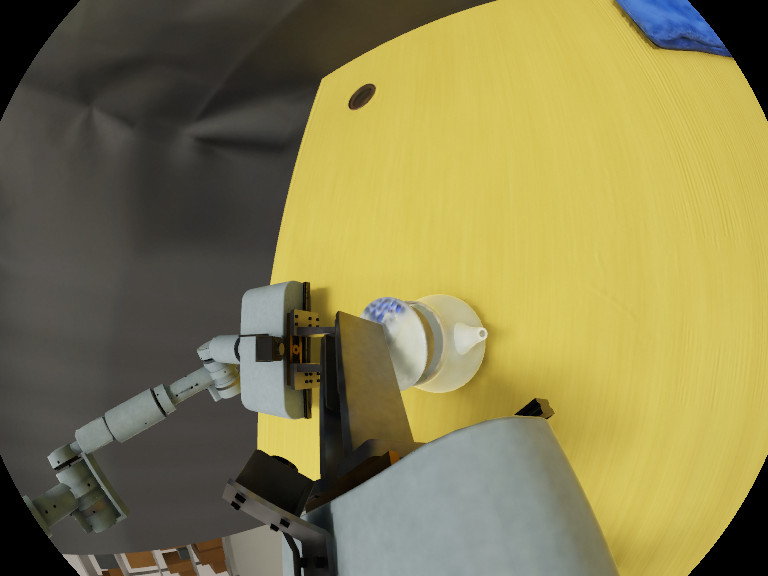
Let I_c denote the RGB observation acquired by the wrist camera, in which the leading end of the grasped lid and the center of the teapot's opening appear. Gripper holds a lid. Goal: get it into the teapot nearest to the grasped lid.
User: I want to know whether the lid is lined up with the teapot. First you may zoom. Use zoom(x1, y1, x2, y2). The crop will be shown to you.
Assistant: zoom(330, 290, 470, 430)
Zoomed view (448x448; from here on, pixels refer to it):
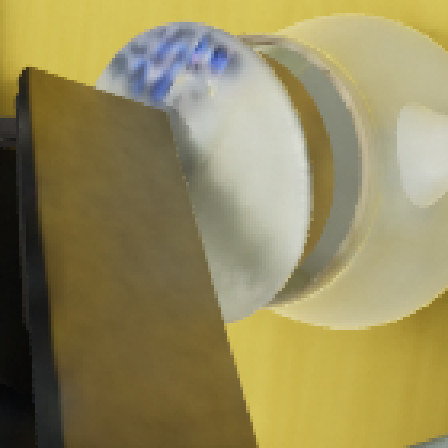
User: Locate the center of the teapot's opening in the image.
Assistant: (242, 170)
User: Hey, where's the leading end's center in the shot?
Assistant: (234, 167)
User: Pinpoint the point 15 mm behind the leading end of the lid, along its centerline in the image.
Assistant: (187, 175)
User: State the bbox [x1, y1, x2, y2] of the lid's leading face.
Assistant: [148, 47, 335, 286]
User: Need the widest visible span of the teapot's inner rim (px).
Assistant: 257 px
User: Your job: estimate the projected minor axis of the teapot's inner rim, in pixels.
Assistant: 216 px
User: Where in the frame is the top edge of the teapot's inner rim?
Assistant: (244, 42)
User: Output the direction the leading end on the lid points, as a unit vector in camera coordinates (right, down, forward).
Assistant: [0.69, 0.03, 0.73]
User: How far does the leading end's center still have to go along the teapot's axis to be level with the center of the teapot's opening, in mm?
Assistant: 7.5 mm
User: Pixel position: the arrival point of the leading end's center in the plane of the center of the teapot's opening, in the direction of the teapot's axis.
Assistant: (252, 167)
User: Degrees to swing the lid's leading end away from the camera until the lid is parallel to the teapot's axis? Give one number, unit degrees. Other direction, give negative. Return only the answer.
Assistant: 7
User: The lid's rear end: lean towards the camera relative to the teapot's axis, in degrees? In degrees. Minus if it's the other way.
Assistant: -7
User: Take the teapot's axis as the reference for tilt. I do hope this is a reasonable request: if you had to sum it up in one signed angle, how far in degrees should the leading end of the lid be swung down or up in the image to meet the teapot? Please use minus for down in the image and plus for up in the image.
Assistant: -7°
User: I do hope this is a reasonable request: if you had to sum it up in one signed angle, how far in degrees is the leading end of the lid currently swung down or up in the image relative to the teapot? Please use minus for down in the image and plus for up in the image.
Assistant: +7°
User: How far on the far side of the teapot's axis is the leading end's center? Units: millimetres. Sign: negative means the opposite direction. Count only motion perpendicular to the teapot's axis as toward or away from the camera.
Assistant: -2.6
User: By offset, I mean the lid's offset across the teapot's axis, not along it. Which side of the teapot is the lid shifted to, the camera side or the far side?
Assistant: The camera side, 2.6 mm.
